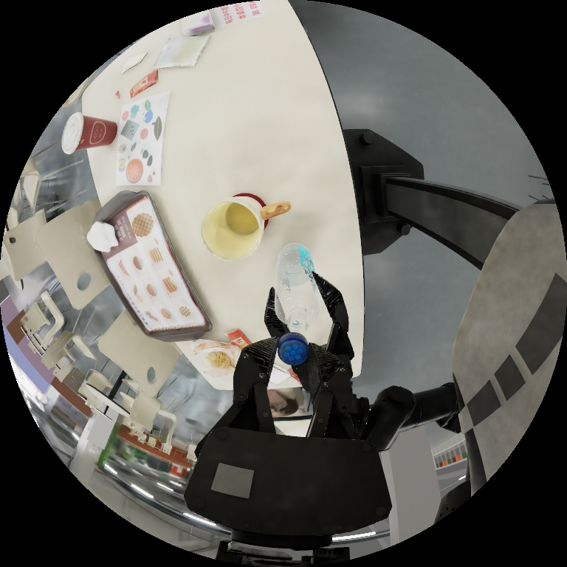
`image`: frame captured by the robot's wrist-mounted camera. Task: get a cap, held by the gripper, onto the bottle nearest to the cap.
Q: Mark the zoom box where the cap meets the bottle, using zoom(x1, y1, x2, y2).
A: zoom(260, 280, 360, 380)
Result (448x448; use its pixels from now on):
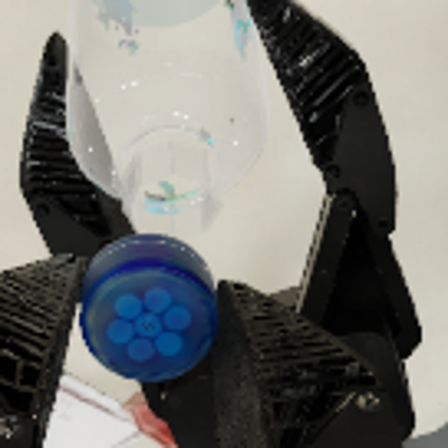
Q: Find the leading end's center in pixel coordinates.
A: (148, 294)
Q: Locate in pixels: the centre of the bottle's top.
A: (172, 209)
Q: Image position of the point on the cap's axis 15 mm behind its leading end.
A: (148, 322)
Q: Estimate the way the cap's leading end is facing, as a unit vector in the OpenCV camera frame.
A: [0.04, -0.11, 0.99]
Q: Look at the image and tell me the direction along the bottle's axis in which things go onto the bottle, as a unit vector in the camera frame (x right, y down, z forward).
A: [0.02, -0.52, 0.86]
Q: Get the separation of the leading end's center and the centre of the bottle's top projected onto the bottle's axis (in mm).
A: 29.2 mm
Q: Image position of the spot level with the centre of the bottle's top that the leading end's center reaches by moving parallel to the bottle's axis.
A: (146, 208)
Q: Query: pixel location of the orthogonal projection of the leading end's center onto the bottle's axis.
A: (177, 294)
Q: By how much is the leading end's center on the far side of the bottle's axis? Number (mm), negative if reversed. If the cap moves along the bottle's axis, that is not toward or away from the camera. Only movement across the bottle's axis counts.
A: -0.5
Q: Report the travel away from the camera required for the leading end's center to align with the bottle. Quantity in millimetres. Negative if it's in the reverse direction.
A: 0.5
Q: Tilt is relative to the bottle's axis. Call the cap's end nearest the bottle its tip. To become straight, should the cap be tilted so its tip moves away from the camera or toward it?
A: It should be tilted so its tip moves toward the camera.
